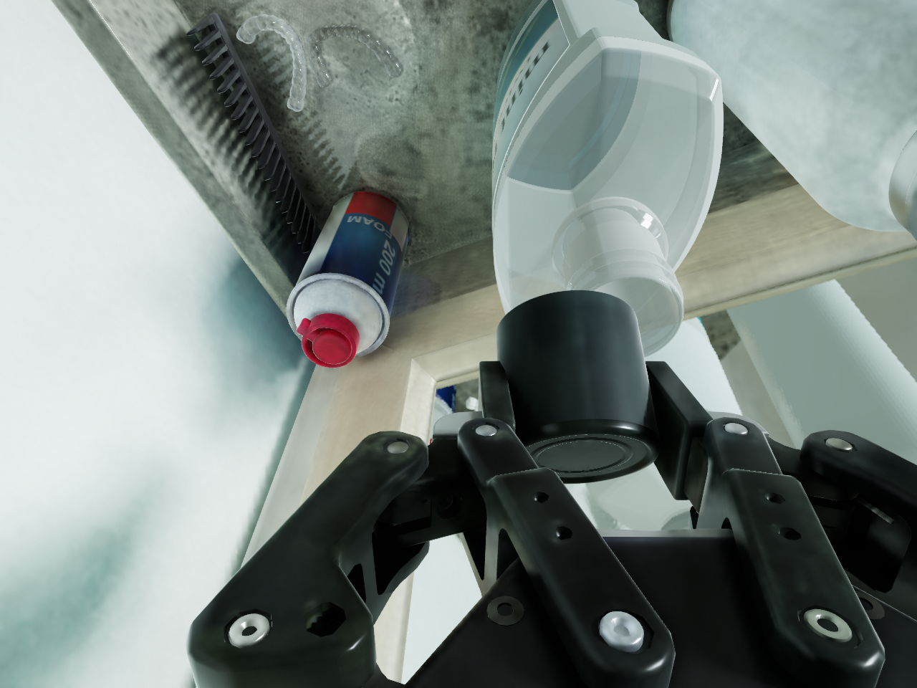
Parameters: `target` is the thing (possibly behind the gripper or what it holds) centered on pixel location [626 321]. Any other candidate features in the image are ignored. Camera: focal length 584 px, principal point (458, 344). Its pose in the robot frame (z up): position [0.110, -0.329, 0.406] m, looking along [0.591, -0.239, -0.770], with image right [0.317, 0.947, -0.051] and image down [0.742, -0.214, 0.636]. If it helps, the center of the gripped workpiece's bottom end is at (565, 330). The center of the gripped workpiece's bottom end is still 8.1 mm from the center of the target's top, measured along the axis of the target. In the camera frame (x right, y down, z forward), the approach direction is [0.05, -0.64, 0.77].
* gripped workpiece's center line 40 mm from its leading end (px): (580, 458)
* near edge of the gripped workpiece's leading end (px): (552, 290)
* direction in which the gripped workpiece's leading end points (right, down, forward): [0.00, -0.85, 0.52]
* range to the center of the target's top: 18.9 cm
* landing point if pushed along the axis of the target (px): (562, 314)
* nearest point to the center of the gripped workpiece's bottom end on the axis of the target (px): (631, 337)
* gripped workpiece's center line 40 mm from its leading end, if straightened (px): (579, 430)

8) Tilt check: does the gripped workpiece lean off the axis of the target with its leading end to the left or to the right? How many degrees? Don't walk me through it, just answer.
right, 2.8°

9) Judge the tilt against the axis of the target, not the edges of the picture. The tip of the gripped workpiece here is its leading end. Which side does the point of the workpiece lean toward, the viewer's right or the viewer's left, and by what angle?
The viewer's right, 2.8°

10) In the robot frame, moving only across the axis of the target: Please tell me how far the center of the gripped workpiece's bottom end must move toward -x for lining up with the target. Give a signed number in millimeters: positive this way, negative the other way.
-8.2

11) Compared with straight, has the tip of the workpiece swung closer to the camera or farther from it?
closer

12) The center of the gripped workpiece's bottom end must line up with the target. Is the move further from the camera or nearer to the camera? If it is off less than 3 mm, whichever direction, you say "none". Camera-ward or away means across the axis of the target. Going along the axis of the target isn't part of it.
further

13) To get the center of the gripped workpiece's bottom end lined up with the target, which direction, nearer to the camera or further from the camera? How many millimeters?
further, 8.0 mm

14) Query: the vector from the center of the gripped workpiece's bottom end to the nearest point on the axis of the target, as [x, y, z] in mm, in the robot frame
[8.2, 18.2, 0.0]

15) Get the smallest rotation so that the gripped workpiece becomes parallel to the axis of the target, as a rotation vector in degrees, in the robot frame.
[-3, -19, 0]

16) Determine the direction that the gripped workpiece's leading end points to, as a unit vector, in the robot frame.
[-0.32, 0.05, -0.94]
